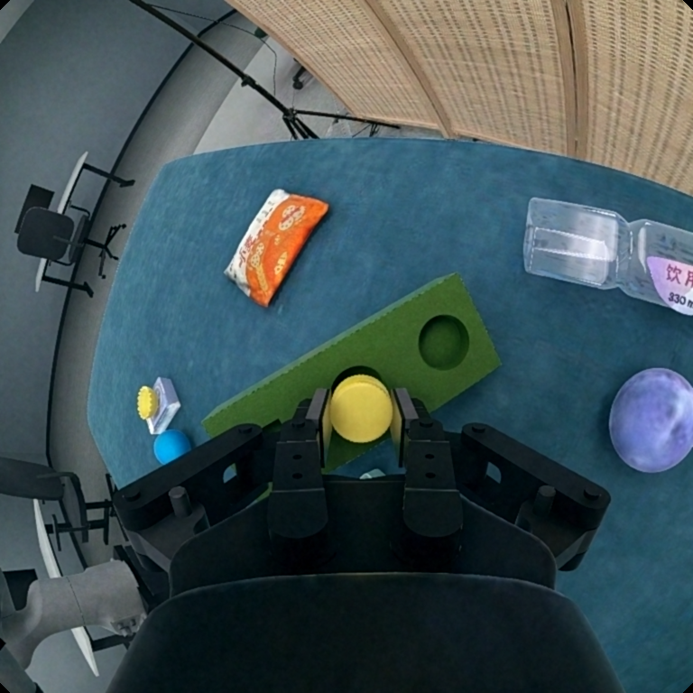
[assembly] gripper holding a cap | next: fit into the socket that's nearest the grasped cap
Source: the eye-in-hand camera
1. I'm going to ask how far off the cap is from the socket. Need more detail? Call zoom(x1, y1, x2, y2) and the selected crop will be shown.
zoom(300, 350, 420, 470)
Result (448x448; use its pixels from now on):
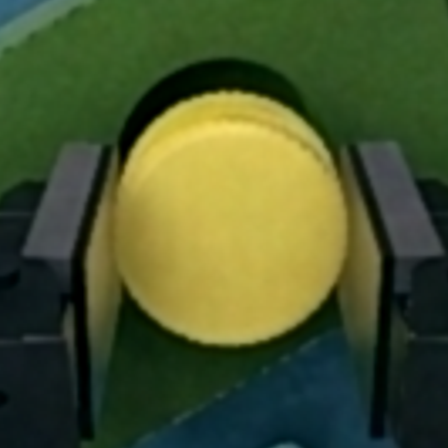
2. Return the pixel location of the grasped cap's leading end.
[229, 198]
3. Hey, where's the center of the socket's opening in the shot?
[223, 166]
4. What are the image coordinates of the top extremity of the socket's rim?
[224, 58]
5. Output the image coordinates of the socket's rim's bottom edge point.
[223, 270]
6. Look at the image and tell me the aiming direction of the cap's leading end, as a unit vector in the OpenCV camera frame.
[0.04, -0.07, 1.00]
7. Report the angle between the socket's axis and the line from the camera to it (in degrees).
15°
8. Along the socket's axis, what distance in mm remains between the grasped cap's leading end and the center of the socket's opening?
5.1 mm
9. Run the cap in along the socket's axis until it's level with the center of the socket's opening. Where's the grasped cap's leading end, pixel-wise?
[224, 189]
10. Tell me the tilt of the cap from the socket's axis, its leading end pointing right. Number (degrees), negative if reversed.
8
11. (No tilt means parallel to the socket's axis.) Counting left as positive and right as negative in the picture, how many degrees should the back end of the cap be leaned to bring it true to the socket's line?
-8°
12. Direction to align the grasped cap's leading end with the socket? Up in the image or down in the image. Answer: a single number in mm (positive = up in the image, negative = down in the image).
3.4
